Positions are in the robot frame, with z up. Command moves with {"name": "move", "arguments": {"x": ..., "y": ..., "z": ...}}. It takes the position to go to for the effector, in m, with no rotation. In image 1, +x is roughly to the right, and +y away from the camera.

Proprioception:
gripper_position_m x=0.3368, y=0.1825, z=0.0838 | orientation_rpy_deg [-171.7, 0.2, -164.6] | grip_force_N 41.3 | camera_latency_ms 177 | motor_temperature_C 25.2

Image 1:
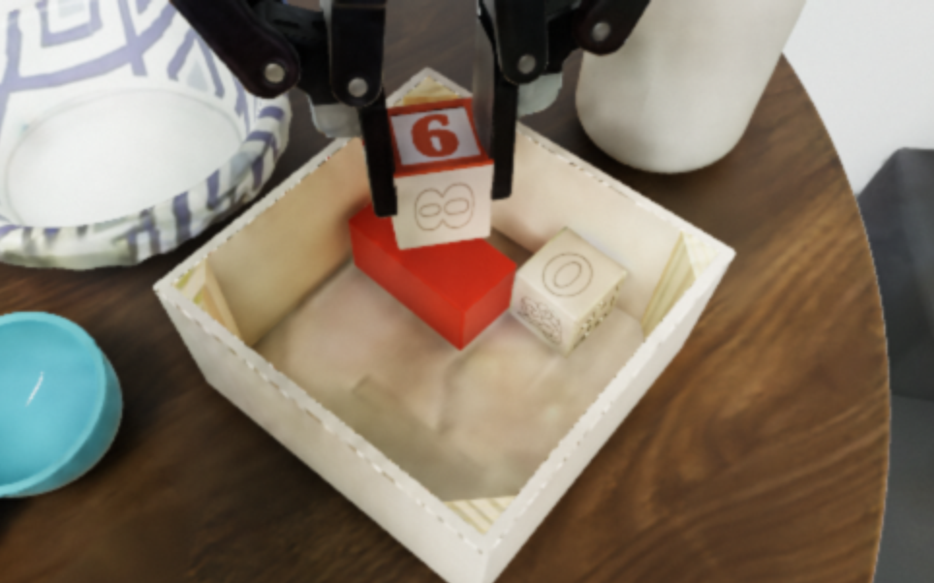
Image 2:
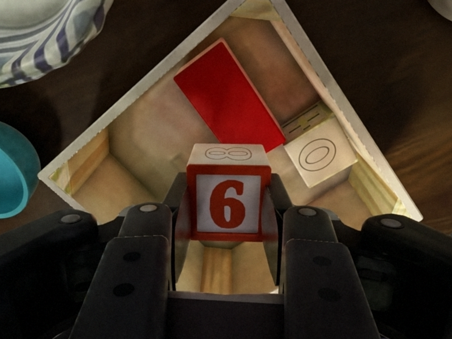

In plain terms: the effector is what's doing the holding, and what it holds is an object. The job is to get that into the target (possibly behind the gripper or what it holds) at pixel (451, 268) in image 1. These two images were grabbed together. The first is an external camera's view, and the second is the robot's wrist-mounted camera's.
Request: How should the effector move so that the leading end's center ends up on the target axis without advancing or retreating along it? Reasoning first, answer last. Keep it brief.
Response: Now at x=0.3368, y=0.1825, z=0.0838
Move by x=0.0059, y=-0.0148, z=0.0000
x: 0.3368 + 0.0059 = 0.3427
y: 0.1825 - 0.0148 = 0.1677
z: 0.0838 + 0.0000 = 0.0838
Answer: {"name": "move", "arguments": {"x": 0.3427, "y": 0.1677, "z": 0.0838}}
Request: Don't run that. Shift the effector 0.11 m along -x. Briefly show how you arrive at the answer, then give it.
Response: Now at x=0.3368, y=0.1825, z=0.0838
Move by x=-0.1100, y=0.0000, z=0.0000
x: 0.3368 - 0.1100 = 0.2268
y: 0.1825 + 0.0000 = 0.1825
z: 0.0838 + 0.0000 = 0.0838
Answer: {"name": "move", "arguments": {"x": 0.2268, "y": 0.1825, "z": 0.0838}}
